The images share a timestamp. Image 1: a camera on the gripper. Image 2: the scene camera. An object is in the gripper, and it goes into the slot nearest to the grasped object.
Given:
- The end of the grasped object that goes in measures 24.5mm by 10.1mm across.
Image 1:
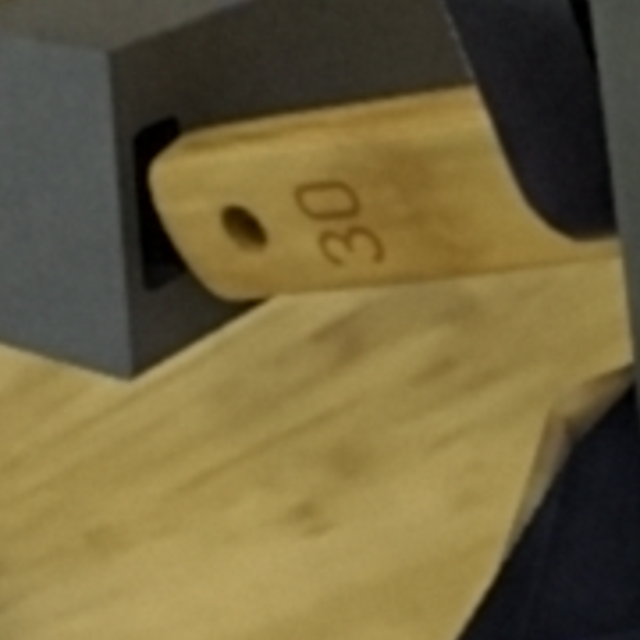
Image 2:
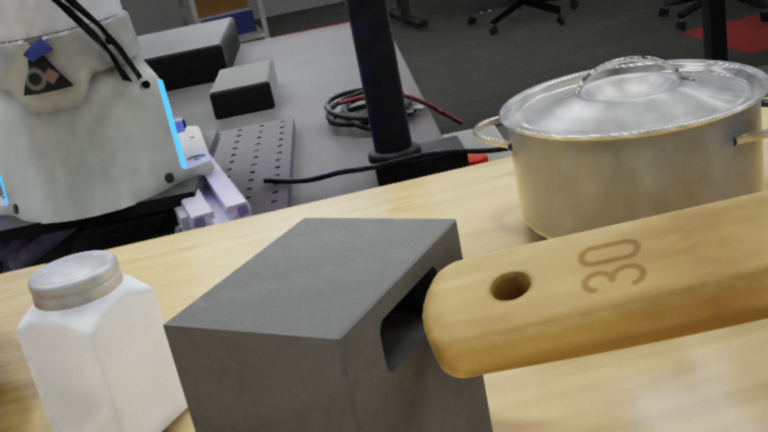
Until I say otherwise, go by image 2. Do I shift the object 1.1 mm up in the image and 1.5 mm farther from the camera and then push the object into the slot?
Not yet. Tilt the object's rear end 14 deg down in the image and 12 deg closer to the camera, pivoting on its leading end. Twist it 15 deg clockwise, as seen from its rear end. Then make that move, and slide it straight in.
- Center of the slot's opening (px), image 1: (161, 204)
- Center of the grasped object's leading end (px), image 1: (183, 220)
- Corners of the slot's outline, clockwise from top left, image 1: (131, 132), (178, 112), (189, 272), (144, 296)
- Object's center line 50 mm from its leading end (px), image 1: (445, 183)
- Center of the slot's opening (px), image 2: (413, 317)
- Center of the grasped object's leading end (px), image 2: (427, 324)
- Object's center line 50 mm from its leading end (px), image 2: (702, 270)
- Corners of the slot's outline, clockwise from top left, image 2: (435, 263), (444, 311), (389, 377), (377, 324)
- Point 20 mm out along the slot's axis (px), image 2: (512, 324)
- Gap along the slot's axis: 3.8 mm
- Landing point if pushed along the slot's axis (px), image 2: (409, 322)
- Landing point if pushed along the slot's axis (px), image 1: (162, 215)
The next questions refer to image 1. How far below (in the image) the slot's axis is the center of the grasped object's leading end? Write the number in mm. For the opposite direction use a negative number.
1.6
